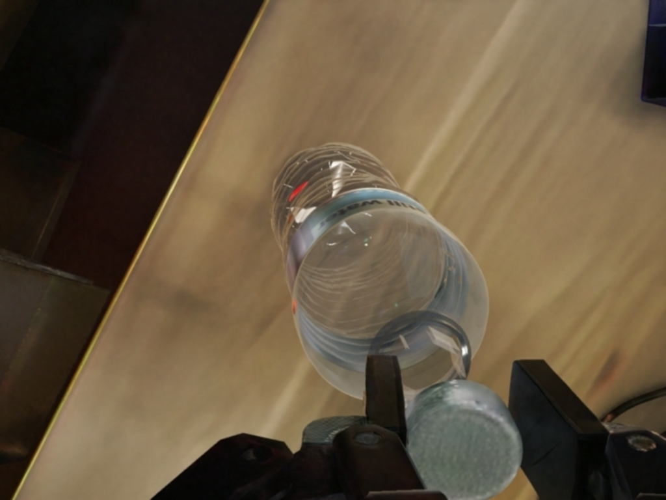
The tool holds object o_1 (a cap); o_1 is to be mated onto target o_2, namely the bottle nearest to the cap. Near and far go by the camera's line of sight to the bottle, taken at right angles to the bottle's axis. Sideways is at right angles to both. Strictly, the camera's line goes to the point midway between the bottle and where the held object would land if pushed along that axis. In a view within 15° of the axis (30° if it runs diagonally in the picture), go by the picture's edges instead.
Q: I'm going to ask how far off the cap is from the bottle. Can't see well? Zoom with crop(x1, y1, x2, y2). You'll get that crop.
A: crop(340, 240, 600, 500)
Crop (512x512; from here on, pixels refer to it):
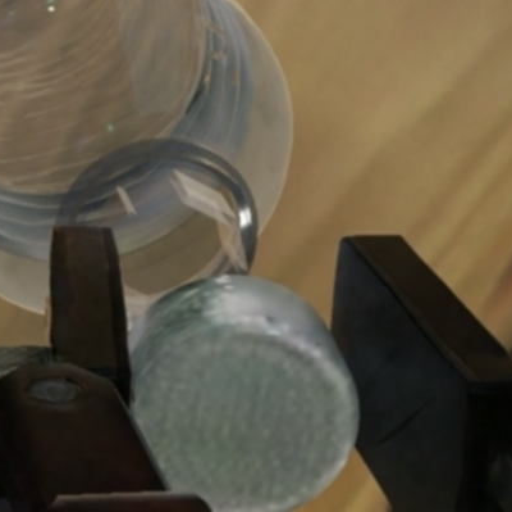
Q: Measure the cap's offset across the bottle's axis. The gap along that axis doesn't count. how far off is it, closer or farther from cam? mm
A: closer, 3.1 mm
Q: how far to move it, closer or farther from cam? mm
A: farther, 3.1 mm
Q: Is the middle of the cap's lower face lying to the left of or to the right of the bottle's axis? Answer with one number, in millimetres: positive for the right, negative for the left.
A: -0.3
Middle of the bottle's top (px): [173, 265]
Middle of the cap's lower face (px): [226, 374]
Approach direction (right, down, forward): [-0.13, -0.32, 0.94]
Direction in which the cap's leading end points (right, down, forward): [-0.03, -0.35, 0.94]
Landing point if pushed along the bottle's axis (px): [162, 249]
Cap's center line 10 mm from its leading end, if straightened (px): [253, 426]
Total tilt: 6°
